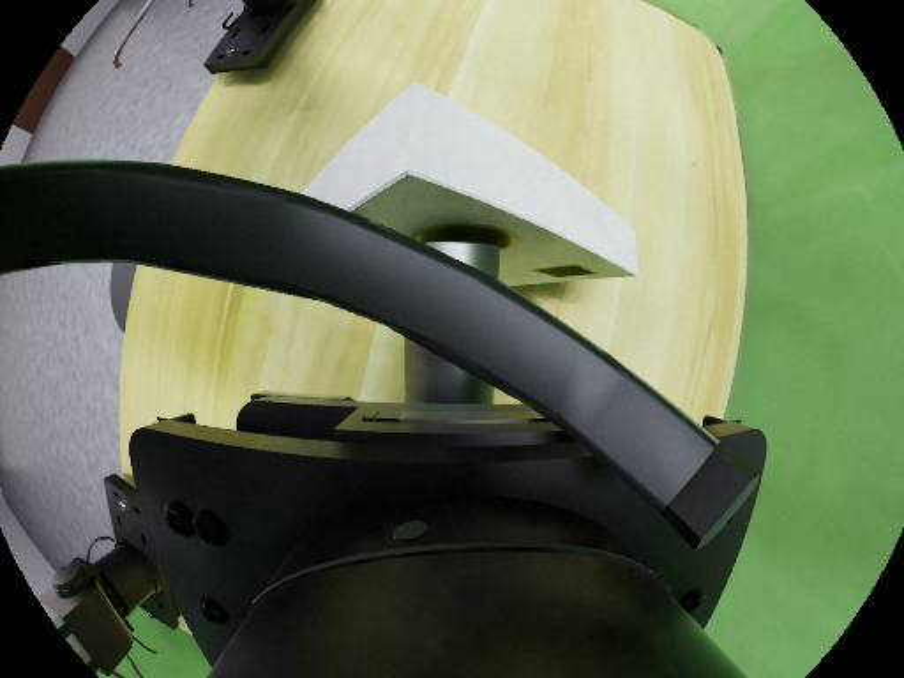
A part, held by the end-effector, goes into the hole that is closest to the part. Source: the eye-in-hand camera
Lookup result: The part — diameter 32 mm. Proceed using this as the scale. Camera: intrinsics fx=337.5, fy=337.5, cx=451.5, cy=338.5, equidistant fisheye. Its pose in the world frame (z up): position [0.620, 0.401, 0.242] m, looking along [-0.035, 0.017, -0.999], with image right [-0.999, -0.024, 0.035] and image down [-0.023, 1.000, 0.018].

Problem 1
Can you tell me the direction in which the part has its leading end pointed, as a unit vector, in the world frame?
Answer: [0.00, -0.99, 0.13]
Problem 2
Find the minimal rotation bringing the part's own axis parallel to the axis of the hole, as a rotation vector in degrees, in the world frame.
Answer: [8, 0, 0]
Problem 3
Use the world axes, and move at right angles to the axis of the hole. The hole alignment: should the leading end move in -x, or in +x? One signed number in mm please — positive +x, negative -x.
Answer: -4.4
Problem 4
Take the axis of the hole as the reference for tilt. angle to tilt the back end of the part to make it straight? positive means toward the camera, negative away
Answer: +8°
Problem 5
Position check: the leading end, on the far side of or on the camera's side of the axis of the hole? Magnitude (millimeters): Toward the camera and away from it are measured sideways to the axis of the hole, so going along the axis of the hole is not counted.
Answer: Unclear from this view: probably between 7.0 mm to the camera's side and 3.0 mm to the far side. A closer look or another angle would help.
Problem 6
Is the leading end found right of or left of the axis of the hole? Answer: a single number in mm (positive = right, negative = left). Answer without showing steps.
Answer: -4.3
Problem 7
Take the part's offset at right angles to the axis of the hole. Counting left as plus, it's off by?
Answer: 4.3 mm
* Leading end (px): (452, 246)
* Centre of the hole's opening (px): (465, 240)
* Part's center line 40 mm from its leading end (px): (449, 363)
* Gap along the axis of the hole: 3.2 mm
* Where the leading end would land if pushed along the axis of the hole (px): (452, 238)
